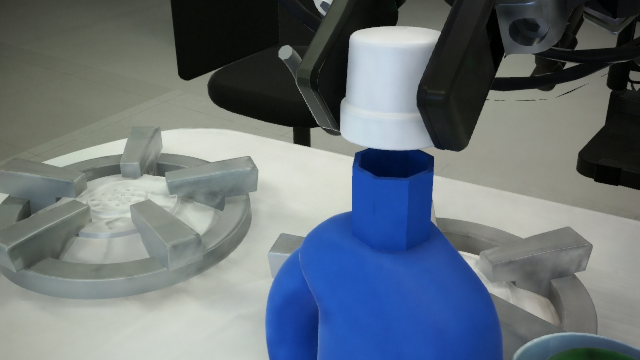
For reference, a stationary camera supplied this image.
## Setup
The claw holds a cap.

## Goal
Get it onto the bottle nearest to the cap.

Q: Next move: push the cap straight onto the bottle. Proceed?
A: No. Tilt the cap's top 6.4 deg toward the viewer, pivoting on its bottom. Then slide it straight on.
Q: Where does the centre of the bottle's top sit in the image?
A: (393, 161)
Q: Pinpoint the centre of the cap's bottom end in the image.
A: (395, 133)
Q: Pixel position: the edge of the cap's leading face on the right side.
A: (450, 134)
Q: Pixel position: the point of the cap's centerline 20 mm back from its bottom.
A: (397, 46)
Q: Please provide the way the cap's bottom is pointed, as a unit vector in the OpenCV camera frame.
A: [0.01, 0.93, 0.36]
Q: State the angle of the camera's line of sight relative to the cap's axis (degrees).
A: 72.4 deg
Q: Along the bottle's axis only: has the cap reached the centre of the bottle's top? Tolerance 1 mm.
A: no
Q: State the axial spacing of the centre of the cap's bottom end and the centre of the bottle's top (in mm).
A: 7.3 mm
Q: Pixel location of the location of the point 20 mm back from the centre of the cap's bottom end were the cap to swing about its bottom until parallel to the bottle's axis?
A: (398, 49)
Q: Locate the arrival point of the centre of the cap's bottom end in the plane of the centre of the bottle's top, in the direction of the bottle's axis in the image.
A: (394, 161)
